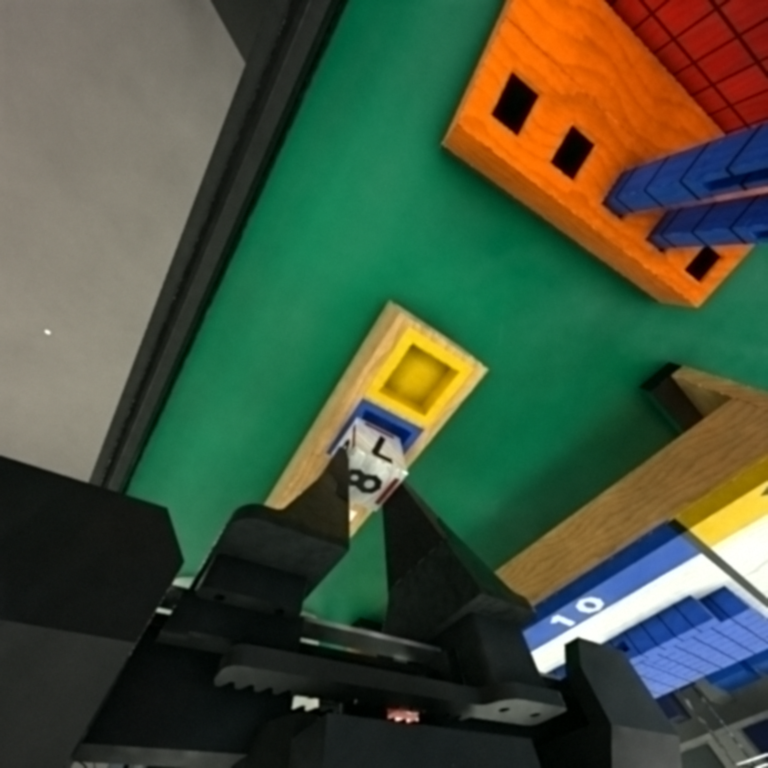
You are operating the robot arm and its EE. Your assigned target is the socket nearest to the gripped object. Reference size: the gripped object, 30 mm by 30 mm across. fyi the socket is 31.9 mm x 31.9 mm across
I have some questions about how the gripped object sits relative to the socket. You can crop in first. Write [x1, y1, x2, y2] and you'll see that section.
[300, 370, 480, 550]
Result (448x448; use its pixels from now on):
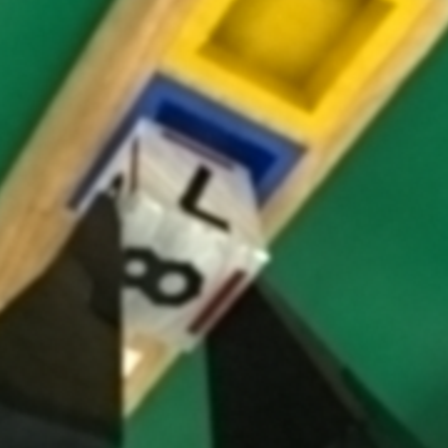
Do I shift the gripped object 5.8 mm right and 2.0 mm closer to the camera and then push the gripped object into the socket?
Yes. It's already straight, so go ahead.
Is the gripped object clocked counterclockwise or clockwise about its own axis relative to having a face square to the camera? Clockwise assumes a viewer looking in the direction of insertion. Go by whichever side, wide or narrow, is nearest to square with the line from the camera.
Clockwise
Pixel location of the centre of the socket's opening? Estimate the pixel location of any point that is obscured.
[186, 177]
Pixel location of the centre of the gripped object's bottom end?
[163, 188]
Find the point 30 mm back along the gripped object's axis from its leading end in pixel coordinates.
[166, 281]
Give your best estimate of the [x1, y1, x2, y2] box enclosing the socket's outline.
[96, 99, 277, 246]
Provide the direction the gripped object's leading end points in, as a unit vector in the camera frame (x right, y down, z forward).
[-0.08, -0.40, 0.91]
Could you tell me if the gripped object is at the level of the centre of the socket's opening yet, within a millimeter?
Yes
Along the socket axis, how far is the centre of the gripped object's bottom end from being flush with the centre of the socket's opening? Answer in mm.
1.0 mm
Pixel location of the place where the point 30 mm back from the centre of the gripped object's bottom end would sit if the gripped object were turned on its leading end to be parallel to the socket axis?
[168, 283]
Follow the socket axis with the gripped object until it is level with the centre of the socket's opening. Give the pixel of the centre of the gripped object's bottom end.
[163, 186]
